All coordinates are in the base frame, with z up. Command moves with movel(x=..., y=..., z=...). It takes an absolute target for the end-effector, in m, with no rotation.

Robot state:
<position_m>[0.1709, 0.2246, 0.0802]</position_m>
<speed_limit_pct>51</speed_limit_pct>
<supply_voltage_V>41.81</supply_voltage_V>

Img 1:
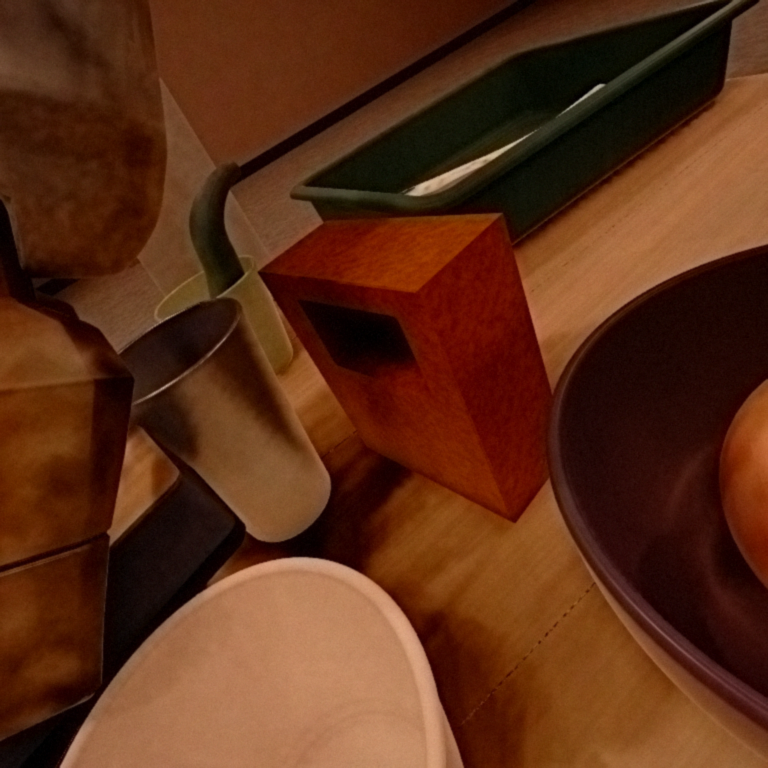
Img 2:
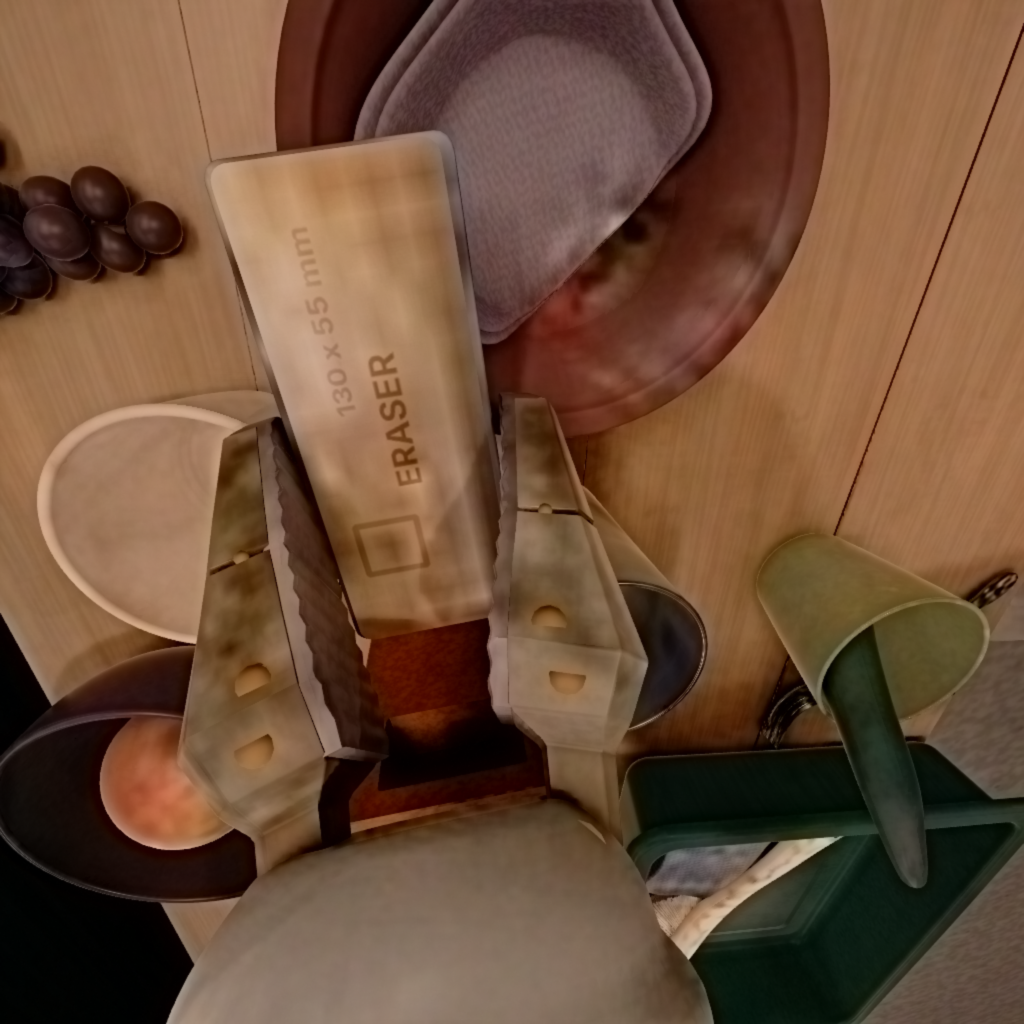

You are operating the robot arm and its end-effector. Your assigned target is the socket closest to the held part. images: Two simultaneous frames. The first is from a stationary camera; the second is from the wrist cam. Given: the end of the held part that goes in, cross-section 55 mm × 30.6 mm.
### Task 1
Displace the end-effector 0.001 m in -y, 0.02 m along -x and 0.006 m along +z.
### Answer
movel(x=0.1509, y=0.2236, z=0.0862)
